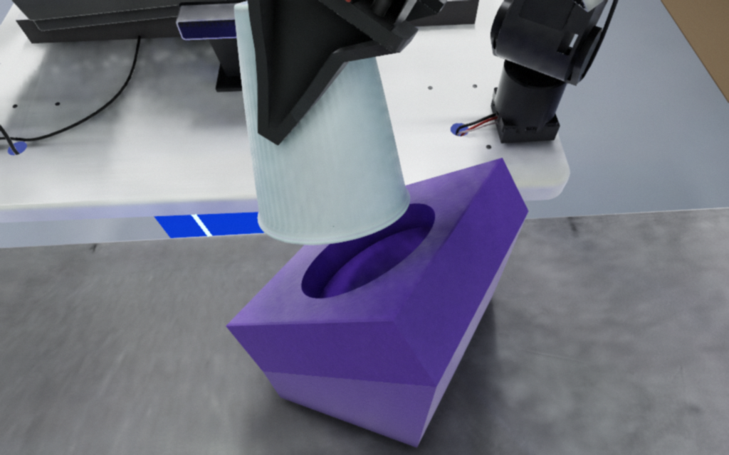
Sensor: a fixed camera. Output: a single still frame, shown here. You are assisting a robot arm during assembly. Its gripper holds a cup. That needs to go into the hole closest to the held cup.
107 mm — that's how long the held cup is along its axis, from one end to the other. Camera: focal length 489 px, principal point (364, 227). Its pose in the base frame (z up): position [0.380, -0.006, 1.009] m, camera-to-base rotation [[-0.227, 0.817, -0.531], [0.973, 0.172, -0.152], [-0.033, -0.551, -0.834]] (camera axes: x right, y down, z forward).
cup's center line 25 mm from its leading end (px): (327, 164)

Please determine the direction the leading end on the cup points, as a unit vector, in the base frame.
[0.42, 0.20, -0.88]
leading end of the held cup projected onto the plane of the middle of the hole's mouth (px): (364, 253)
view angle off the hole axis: 69 deg
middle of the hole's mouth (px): (366, 246)
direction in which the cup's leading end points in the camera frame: [0.13, 0.87, 0.48]

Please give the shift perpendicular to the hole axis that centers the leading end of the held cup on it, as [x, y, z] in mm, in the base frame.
[-6.4, -0.7, -3.7]
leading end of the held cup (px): (334, 206)

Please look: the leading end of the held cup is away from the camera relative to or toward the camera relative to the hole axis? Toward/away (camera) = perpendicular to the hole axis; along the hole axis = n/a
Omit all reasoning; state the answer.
toward

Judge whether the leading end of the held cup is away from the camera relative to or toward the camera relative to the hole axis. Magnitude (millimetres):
6.9 mm toward

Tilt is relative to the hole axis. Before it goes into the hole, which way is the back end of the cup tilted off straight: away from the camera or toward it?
The back end is tilted 13° toward the camera.

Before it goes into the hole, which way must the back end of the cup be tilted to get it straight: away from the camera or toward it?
The back end must be tilted 13° away from the camera.

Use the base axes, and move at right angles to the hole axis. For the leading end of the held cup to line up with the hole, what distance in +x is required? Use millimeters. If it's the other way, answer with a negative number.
-6.4

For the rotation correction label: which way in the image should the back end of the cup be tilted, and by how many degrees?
Left, 21°
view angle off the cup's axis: 64 deg
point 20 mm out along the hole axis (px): (348, 219)
